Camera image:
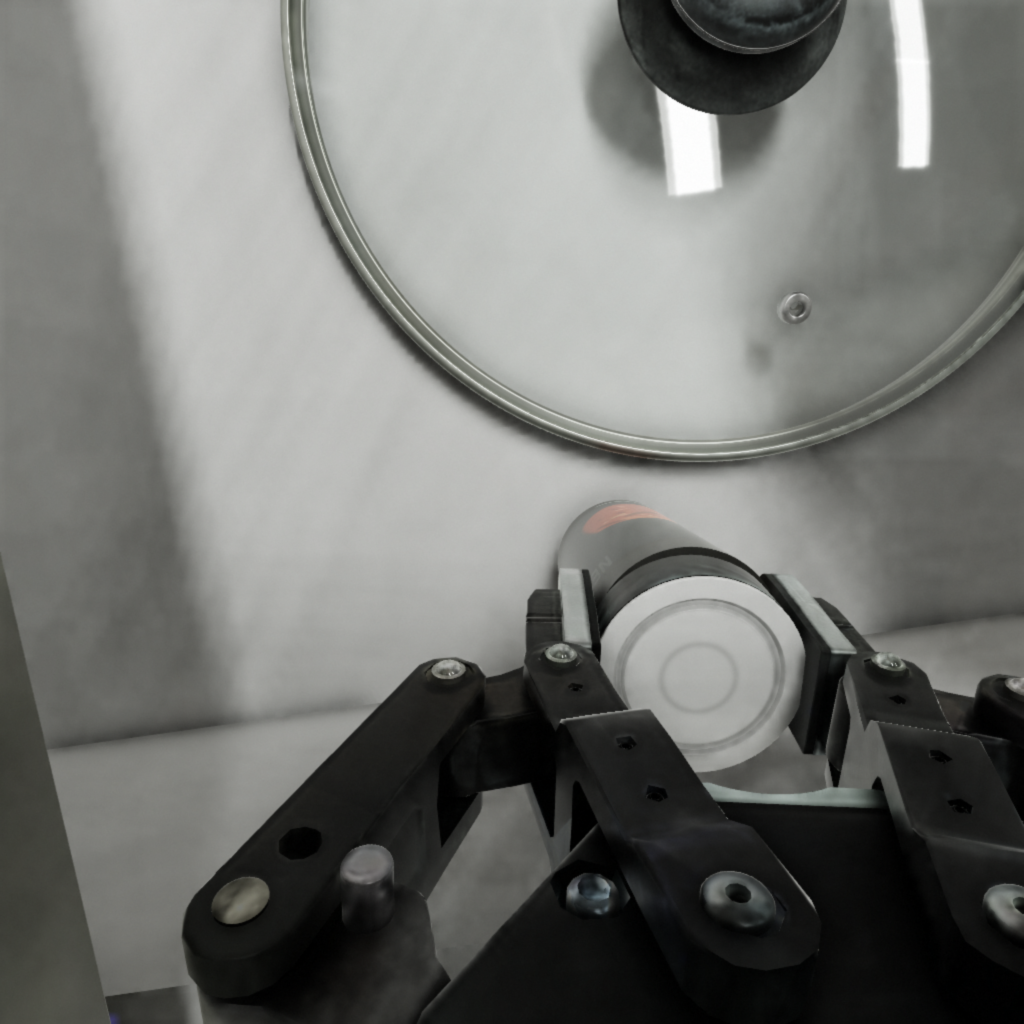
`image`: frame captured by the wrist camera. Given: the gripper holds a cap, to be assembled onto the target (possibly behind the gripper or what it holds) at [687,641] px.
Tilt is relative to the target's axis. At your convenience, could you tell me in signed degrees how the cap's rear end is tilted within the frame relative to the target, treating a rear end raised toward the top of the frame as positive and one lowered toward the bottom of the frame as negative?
-7°
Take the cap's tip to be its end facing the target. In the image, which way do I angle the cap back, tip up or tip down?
Tip down
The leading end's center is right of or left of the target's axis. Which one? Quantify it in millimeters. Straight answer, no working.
left, 1.7 mm
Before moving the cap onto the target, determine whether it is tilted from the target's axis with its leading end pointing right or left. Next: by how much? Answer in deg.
right, 2 degrees
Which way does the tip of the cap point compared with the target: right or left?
Right
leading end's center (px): (684, 648)
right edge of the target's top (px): (783, 640)
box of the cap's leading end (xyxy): [585, 554, 784, 736]
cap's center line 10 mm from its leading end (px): (695, 671)
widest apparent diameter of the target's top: 193 px
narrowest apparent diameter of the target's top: 182 px
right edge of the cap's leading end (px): (784, 649)
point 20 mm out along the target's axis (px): (715, 674)
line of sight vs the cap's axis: 28 degrees
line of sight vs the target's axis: 23 degrees
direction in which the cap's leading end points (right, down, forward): [0.02, -0.25, 0.97]
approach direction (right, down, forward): [-0.02, -0.13, 0.99]
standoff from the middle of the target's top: 4.2 mm
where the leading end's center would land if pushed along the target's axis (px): (679, 642)
